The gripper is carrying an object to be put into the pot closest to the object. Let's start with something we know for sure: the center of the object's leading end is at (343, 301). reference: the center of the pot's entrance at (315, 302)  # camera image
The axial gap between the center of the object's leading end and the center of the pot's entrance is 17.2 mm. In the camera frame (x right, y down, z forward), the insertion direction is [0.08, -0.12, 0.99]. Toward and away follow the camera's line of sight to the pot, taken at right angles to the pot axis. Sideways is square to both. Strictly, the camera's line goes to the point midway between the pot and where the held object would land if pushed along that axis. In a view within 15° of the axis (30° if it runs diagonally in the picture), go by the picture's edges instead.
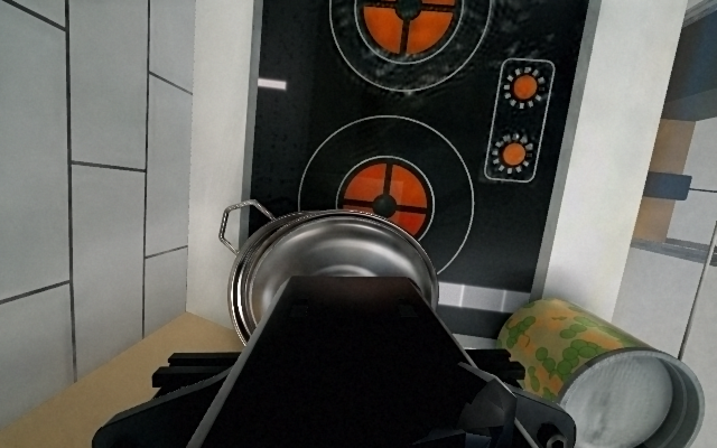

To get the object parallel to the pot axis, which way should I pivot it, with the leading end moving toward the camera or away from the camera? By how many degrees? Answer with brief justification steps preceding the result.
Leading end at (343, 301)
10 mm back along its center line: (343, 314)
If it were straight, that would be at (340, 310)
The difference has a component of 3.2 px away from the camera
At about 2.16 px/mm, that's 3.2 / 2.16 = 1.5 mm
Its rear end leans asin(1.5 / 10) = 9° that way, so its leading end points toward the camera
Final answer: away, 9°
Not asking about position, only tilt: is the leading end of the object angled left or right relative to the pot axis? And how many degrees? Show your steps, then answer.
Leading end at (343, 301)
10 mm back along its center line: (343, 314)
If it were straight, that would be at (340, 310)
The difference has a component of 4.6 px right
At about 2.29 px/mm, that's 4.6 / 2.29 = 2.0 mm
Its rear end leans asin(2.0 / 10) = 12° that way, so its leading end points left
Final answer: left, 12°
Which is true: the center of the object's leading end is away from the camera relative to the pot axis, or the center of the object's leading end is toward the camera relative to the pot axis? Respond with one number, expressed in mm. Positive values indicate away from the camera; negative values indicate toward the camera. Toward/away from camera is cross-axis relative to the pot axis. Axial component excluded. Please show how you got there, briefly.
Leading end at (343, 301), pot at (315, 302)
Gap along the axis ≈ 17.2 mm
Pushed straight in, it lands at (347, 288)
Its miss has a component of 26.3 px toward the camera
Scale that way ≈ 1.78 px/mm
Offset = 26.3 / 1.78 = 14.8 mm
Final answer: -14.8
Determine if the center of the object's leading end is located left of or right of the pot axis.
right
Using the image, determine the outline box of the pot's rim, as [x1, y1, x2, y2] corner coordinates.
[232, 216, 402, 381]
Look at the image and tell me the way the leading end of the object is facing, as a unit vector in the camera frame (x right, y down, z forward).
[-0.05, -0.33, 0.94]
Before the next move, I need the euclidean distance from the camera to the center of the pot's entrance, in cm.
16.1 cm
